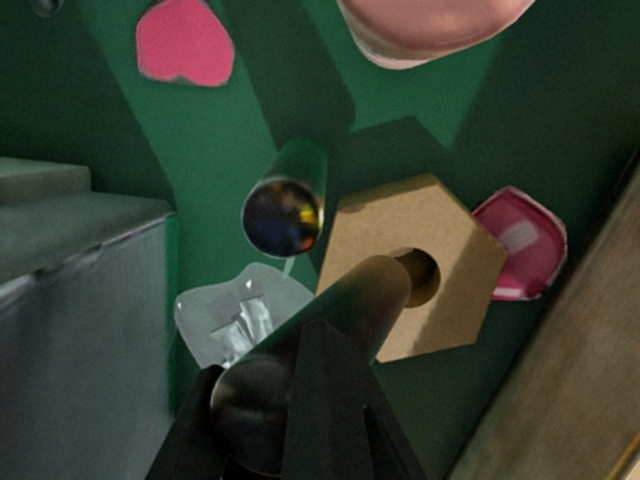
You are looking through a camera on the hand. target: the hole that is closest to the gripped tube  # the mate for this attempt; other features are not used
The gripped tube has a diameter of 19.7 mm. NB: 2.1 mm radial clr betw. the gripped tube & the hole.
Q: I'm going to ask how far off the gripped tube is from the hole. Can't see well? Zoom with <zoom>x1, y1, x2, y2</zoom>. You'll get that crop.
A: <zoom>250, 150, 510, 410</zoom>
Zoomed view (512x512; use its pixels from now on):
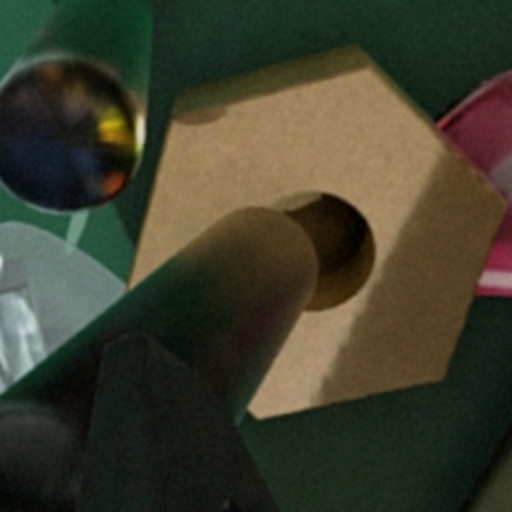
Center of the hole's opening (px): (310, 252)
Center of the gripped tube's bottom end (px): (258, 265)
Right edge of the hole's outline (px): (375, 247)
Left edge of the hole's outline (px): (245, 257)
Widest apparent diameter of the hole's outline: 130 px
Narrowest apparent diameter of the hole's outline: 120 px
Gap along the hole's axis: 26.8 mm
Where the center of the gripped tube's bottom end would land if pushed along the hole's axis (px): (257, 214)
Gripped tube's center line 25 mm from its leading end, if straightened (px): (259, 328)
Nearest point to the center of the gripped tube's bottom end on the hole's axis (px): (318, 309)
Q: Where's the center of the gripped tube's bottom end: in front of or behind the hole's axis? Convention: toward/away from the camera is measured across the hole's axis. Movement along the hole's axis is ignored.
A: In front
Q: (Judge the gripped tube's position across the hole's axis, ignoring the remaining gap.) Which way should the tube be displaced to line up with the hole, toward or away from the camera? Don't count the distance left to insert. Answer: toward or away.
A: away
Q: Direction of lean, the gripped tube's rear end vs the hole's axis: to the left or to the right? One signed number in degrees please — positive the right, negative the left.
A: -10
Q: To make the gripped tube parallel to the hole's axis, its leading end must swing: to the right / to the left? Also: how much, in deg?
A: 10° left
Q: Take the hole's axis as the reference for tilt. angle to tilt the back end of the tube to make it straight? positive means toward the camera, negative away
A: -9°
